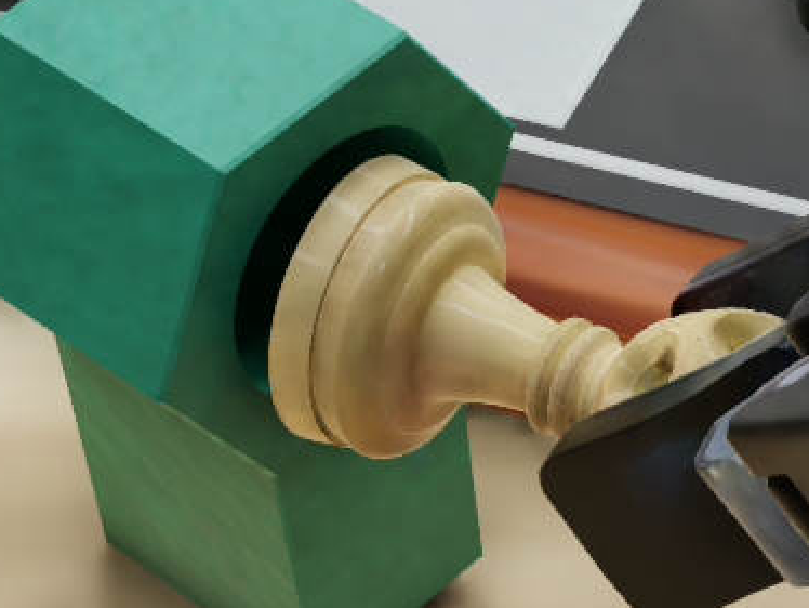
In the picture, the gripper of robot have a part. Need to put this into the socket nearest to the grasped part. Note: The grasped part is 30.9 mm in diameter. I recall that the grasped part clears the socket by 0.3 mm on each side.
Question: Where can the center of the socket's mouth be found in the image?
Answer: [343, 263]
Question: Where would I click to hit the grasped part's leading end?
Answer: [352, 297]
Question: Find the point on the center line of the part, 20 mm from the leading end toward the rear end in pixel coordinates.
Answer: [515, 357]
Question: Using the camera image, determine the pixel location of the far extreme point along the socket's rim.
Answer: [414, 308]
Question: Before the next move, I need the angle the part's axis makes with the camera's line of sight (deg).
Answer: 62
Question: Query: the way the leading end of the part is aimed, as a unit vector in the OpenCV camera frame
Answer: [-0.83, -0.32, 0.46]
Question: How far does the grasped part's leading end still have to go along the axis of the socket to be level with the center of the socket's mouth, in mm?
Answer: 3.3 mm
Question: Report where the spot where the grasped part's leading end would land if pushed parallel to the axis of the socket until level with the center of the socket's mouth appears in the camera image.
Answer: [330, 283]
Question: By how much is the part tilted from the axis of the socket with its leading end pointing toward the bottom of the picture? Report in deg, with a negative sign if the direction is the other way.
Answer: 11
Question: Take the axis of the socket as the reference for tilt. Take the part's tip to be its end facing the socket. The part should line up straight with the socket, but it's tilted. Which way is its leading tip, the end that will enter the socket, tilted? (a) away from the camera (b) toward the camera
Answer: b
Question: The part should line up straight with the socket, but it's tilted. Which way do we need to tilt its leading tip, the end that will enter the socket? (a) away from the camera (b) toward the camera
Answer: a
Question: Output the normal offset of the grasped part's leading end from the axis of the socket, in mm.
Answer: 2.5
